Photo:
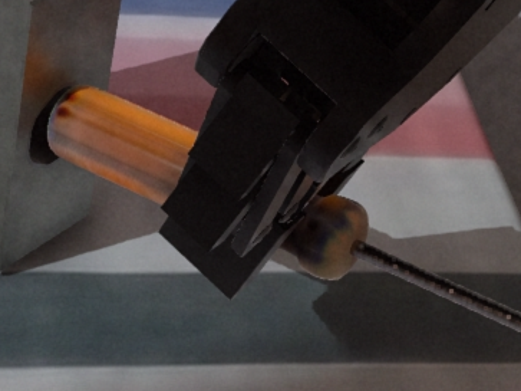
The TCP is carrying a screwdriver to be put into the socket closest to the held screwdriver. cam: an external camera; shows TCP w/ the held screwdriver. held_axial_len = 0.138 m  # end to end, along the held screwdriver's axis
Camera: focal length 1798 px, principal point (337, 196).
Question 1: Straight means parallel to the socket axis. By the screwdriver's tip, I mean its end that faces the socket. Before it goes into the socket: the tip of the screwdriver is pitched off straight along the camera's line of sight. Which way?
Away from the lens

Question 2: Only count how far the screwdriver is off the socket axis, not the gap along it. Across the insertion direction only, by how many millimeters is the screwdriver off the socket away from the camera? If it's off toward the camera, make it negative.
-2 mm

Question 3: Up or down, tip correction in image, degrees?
Up 3.4°

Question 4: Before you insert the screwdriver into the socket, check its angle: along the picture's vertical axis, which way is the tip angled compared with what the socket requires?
Down

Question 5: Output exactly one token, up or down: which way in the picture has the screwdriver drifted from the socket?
up
